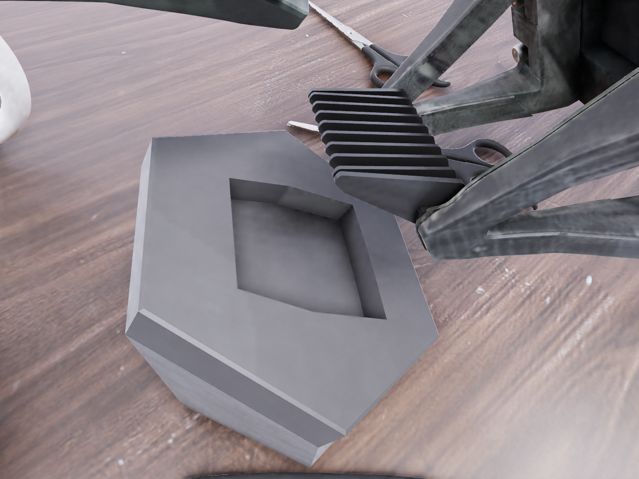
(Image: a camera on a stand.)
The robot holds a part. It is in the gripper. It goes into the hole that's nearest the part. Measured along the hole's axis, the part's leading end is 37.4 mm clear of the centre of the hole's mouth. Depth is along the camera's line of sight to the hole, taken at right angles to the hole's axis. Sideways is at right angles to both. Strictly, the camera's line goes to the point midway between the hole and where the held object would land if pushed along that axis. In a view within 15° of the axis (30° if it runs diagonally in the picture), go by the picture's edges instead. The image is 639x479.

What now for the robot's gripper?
Tilt the part's back end 7 degrees to the near side, pivoting on its leading end. Twist it 3 degrees counterclockwise, as seen from its back end. Shift the part 2 mm left and 4 mm to the near side. Then guide it straight in.
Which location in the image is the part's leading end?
(383, 174)
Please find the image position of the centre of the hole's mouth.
(308, 244)
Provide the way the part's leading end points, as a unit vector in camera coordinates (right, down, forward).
[-0.60, 0.60, 0.53]
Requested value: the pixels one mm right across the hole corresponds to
2.8
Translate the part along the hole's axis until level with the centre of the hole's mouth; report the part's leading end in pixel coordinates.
(318, 242)
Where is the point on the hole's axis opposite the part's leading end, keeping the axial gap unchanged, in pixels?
(373, 174)
